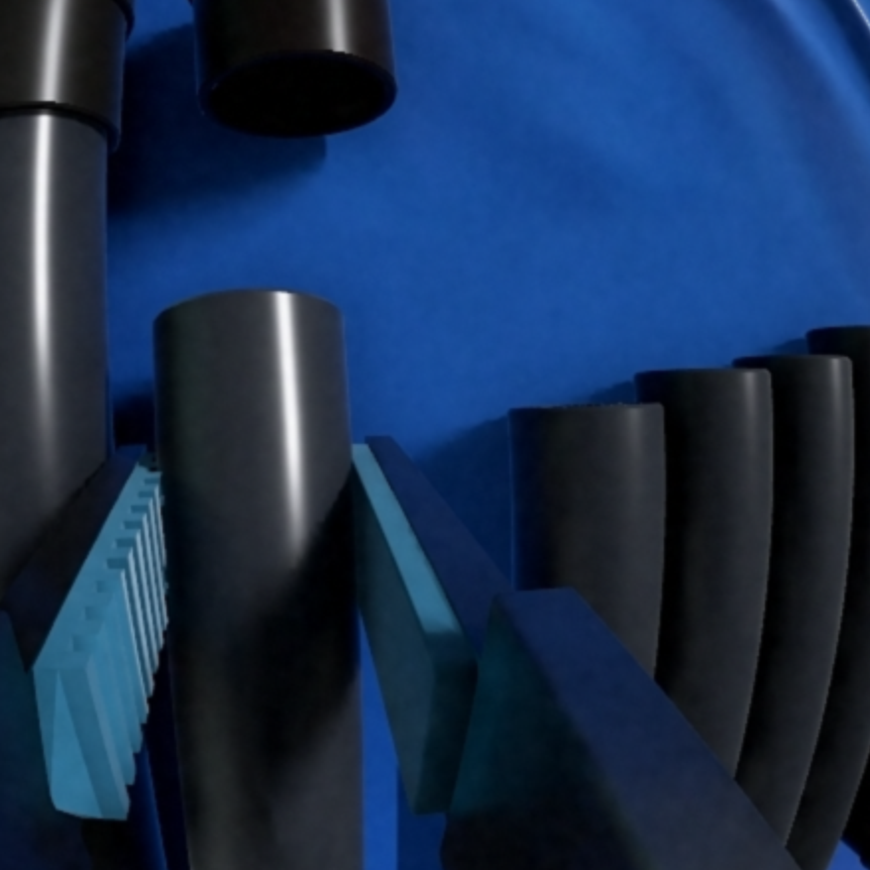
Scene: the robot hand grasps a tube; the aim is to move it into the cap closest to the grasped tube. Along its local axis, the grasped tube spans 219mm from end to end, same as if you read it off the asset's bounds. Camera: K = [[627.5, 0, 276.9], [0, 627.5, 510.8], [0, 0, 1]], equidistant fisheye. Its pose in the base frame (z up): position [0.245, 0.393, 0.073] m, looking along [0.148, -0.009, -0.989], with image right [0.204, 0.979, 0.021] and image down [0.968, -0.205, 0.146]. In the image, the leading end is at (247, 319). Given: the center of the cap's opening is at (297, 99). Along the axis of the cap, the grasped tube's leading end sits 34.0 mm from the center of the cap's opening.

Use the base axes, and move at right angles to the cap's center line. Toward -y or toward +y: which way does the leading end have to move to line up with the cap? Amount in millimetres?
8.4 mm +y
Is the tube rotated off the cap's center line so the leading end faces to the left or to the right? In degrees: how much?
0°
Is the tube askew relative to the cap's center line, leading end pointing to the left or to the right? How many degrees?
0°
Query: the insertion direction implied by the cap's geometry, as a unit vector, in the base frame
[-0.99, 0.16, 0.01]
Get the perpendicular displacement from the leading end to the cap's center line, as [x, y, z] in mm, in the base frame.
[1.3, 8.4, -3.2]
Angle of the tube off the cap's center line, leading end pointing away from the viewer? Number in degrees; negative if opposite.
+9
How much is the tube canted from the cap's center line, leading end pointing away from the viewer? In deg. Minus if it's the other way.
+9
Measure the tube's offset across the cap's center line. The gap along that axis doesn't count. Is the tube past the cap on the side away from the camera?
No
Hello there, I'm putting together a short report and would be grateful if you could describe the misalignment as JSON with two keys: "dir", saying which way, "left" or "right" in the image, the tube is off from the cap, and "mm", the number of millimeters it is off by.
{"dir": "left", "mm": 8.4}
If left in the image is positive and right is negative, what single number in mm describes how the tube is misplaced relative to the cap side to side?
+8.4 mm
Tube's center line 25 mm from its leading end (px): (256, 509)
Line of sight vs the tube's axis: 73°
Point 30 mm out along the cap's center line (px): (309, 291)
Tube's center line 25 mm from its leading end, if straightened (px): (257, 506)
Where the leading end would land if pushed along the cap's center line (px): (238, 92)
